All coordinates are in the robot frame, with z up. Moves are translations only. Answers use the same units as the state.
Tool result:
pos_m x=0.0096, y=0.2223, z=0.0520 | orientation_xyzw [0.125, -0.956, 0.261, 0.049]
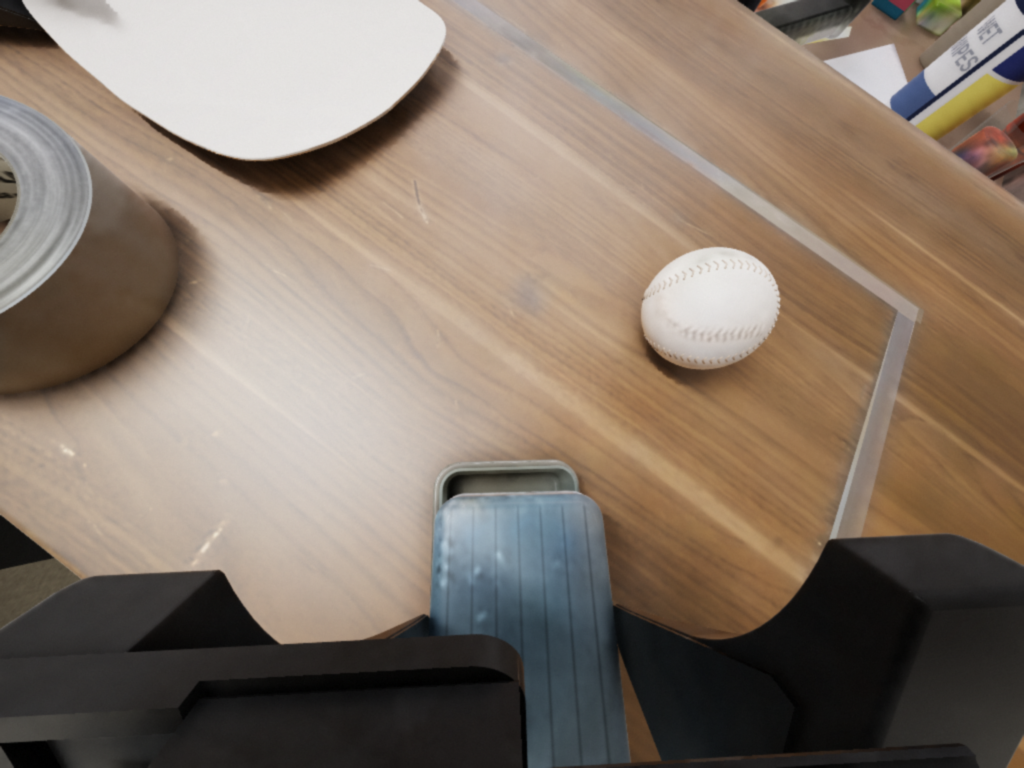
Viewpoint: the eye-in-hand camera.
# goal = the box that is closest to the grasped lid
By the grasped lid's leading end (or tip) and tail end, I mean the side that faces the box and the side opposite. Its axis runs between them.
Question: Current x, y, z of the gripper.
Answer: x=0.0096, y=0.2223, z=0.0520
